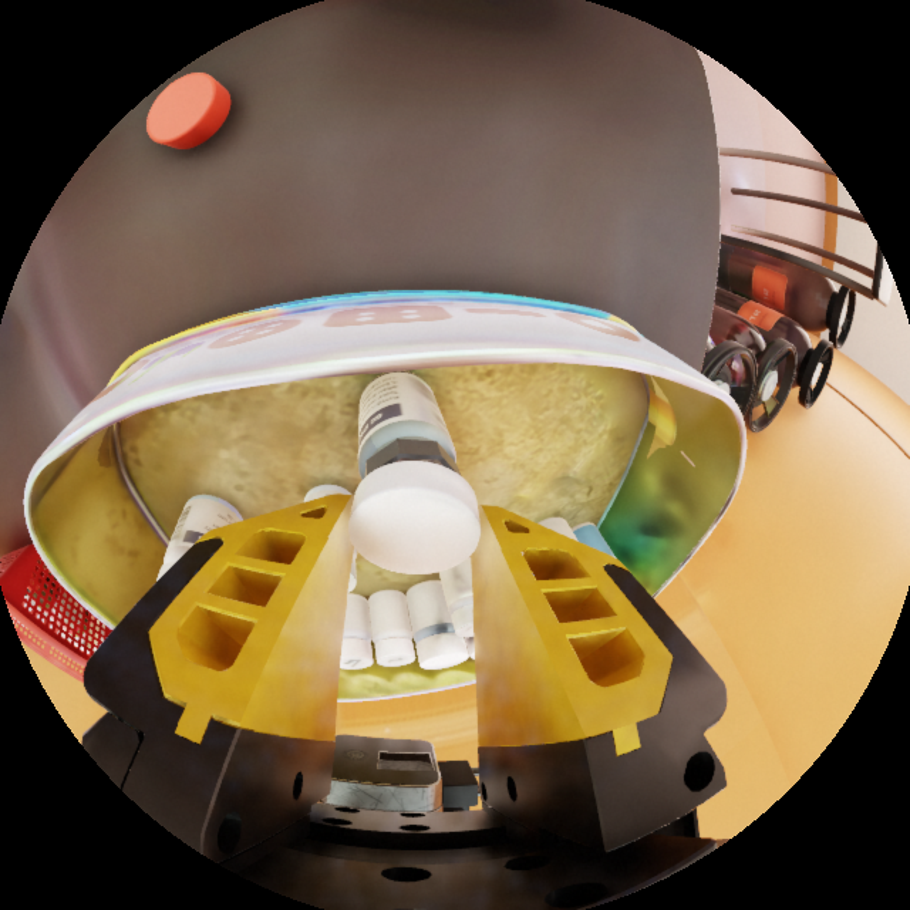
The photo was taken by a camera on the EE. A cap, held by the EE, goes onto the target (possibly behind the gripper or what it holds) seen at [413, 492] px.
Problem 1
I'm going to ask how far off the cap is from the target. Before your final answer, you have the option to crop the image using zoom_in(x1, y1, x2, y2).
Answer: zoom_in(290, 380, 500, 590)
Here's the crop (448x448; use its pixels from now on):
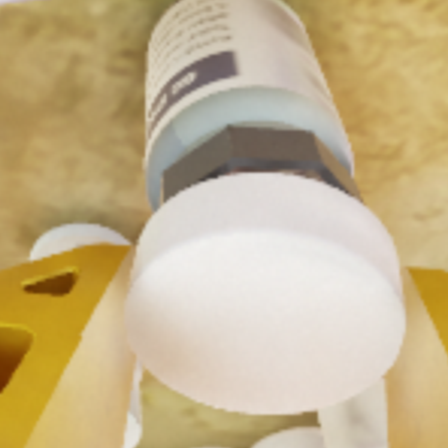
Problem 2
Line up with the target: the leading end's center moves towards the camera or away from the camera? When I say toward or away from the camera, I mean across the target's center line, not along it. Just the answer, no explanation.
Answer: Towards
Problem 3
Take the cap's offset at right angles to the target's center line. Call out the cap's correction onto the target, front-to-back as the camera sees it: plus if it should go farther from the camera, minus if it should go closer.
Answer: -2.2 mm
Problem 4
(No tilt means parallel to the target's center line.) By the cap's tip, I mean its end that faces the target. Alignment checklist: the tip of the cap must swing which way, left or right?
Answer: left
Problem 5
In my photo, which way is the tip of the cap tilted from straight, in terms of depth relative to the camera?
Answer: Away from the camera
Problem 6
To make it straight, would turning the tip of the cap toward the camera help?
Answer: Yes
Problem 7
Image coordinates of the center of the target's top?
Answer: (261, 241)
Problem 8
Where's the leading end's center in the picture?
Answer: (266, 274)
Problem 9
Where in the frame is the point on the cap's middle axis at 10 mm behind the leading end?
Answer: (264, 336)
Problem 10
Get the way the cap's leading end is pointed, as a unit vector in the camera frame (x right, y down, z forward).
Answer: [-0.06, -0.59, 0.80]
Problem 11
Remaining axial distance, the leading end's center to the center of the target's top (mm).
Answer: 3.9 mm
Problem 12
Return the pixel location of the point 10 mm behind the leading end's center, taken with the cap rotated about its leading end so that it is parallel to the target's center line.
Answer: (279, 335)
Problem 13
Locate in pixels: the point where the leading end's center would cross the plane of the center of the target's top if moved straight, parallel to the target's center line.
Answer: (262, 253)
